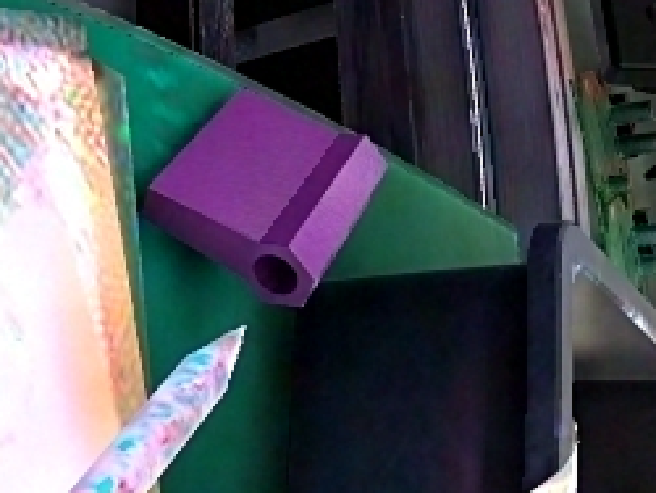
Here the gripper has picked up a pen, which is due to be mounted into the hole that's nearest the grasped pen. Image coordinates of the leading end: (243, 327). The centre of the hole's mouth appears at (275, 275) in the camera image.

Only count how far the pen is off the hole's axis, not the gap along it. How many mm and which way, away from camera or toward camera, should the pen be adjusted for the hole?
6.9 mm away from the camera.
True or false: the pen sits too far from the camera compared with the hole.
False
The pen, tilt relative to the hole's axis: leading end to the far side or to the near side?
far side
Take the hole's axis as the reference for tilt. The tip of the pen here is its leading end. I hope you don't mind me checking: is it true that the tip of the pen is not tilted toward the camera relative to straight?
Yes
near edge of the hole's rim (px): (285, 260)
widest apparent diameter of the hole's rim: 49 px
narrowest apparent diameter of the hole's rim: 34 px
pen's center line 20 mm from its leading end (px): (194, 388)
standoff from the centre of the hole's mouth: 21.8 mm
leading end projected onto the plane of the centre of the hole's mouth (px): (292, 256)
